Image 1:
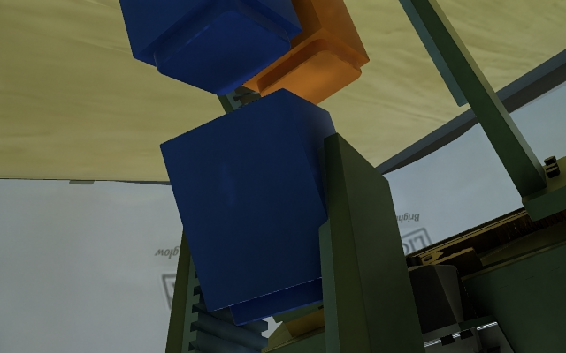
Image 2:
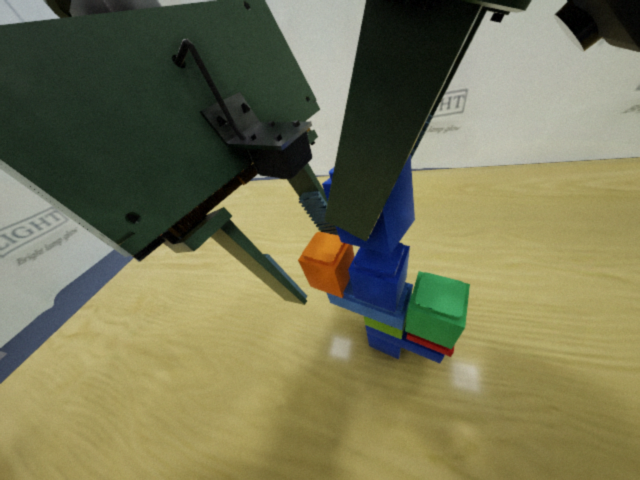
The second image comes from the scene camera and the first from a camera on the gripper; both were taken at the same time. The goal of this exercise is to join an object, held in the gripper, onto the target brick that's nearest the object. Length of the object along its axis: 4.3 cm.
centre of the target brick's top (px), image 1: (226, 59)
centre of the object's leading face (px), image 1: (250, 126)
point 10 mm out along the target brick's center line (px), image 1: (237, 91)
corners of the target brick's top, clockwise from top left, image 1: (151, 71), (231, 6), (297, 47), (223, 99)
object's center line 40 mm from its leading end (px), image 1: (301, 286)
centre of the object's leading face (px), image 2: (377, 231)
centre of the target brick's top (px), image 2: (379, 253)
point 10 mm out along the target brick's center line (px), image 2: (378, 242)
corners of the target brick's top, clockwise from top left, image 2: (366, 234), (405, 243), (394, 275), (351, 263)
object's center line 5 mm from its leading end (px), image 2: (375, 224)
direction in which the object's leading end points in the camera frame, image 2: [0.30, 0.77, 0.56]
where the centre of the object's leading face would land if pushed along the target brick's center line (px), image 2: (378, 252)
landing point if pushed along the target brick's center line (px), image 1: (228, 59)

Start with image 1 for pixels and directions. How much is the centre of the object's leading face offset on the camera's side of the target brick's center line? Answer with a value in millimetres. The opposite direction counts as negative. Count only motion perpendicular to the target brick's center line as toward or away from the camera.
-0.4

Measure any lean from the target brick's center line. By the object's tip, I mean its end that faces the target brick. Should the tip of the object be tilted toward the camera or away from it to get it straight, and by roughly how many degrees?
Away from the camera, 11°

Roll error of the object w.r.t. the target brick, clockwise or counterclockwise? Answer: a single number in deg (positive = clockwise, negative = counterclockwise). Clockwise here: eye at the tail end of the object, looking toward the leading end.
9

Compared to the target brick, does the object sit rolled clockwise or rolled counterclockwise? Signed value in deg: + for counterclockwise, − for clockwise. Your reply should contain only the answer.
-9
